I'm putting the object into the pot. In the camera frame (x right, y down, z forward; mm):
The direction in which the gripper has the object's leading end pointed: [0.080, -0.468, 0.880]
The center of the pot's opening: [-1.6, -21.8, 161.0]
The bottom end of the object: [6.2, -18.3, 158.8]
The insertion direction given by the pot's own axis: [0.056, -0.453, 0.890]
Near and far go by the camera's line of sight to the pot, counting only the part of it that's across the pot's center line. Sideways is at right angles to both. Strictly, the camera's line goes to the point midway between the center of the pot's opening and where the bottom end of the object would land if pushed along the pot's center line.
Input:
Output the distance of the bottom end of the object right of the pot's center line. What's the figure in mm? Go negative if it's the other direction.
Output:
8

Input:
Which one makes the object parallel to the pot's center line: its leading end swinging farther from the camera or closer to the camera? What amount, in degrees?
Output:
1° farther

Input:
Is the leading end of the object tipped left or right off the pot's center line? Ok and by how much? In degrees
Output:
1° right

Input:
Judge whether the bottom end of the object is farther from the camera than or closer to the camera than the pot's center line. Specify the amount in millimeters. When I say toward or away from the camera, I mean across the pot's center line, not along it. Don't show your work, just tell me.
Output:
1 mm farther
